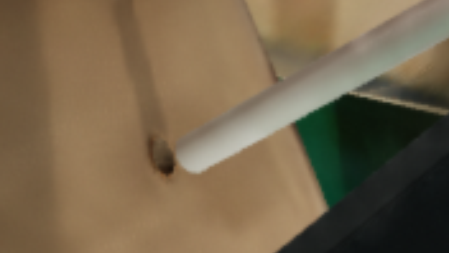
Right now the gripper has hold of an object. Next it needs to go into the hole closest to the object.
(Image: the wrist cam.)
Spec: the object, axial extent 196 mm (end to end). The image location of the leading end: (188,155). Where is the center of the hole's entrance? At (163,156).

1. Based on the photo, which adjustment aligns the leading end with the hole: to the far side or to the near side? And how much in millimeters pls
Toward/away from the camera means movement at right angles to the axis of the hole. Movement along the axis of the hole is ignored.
far side, 1.9 mm

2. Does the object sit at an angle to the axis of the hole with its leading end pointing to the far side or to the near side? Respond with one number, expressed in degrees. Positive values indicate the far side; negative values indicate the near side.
+21

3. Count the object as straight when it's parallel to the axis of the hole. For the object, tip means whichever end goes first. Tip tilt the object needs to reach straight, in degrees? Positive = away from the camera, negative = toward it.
-21°

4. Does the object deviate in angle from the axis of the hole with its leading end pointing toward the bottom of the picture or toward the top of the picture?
down

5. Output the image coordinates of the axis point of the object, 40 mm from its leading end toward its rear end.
(416,29)

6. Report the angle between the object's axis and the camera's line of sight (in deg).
40°

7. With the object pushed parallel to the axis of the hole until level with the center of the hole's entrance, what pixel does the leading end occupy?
(157,165)
